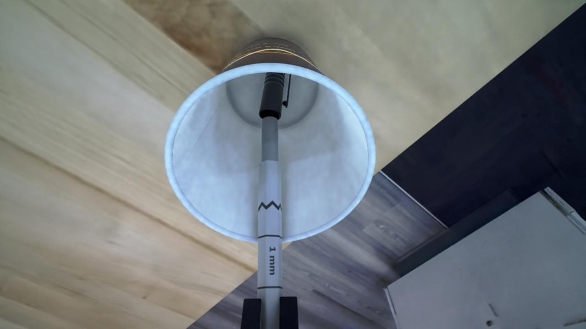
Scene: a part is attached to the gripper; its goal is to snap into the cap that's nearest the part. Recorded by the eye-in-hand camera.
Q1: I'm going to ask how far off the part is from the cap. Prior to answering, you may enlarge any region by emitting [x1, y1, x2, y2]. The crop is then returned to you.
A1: [220, 90, 320, 190]
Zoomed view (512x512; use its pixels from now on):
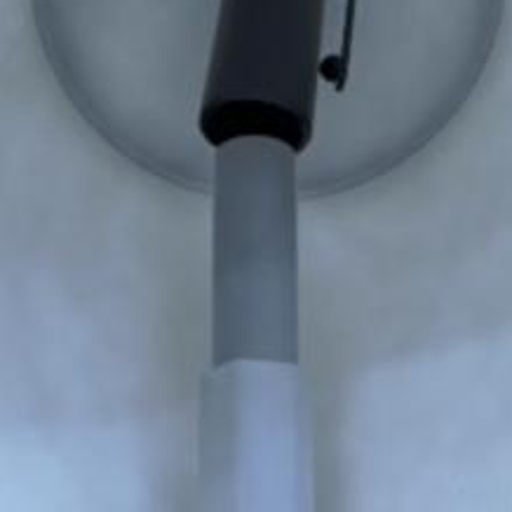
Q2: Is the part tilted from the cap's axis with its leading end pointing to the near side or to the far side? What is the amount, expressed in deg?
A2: far side, 1°
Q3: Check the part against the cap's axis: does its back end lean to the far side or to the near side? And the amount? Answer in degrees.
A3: near side, 1°
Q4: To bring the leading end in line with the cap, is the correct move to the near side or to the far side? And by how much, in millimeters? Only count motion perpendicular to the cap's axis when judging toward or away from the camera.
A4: near side, 1 mm
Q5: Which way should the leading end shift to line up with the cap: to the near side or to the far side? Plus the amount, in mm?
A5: near side, 1 mm
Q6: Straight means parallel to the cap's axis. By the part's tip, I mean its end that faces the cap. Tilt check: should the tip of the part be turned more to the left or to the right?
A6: right
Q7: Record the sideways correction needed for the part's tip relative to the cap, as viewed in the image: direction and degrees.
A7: Right, 6°
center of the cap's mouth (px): (255, 131)
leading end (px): (254, 158)
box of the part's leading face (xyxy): [213, 135, 296, 180]
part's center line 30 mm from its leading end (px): (255, 411)
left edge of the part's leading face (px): (212, 156)
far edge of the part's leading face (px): (251, 180)
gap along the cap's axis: 3 mm
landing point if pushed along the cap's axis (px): (258, 134)
